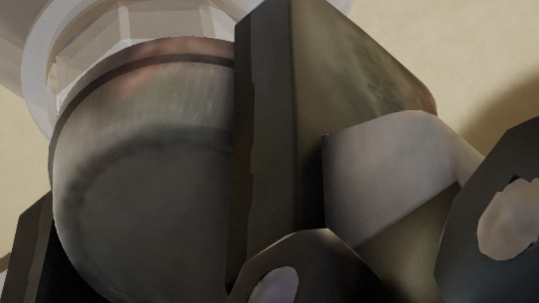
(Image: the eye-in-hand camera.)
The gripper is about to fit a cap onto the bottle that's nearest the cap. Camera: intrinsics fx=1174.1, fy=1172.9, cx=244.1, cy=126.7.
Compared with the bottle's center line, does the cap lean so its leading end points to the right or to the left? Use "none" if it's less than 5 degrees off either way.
Right

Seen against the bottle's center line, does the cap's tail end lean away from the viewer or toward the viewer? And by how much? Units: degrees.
3.8 degrees toward

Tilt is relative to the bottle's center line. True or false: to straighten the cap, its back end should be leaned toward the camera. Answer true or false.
false

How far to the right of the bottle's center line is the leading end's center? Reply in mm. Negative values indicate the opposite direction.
2.6

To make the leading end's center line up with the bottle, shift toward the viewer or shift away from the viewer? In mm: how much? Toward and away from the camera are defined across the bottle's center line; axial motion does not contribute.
0.3 mm toward

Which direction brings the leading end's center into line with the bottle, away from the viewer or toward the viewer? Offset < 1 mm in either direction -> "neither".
neither
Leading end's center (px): (195, 160)
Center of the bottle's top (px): (166, 128)
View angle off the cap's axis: 37.6 degrees
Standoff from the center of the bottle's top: 5.5 mm
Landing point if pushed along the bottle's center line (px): (191, 127)
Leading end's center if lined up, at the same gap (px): (170, 161)
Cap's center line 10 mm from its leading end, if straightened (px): (204, 227)
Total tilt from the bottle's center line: 9.1 degrees
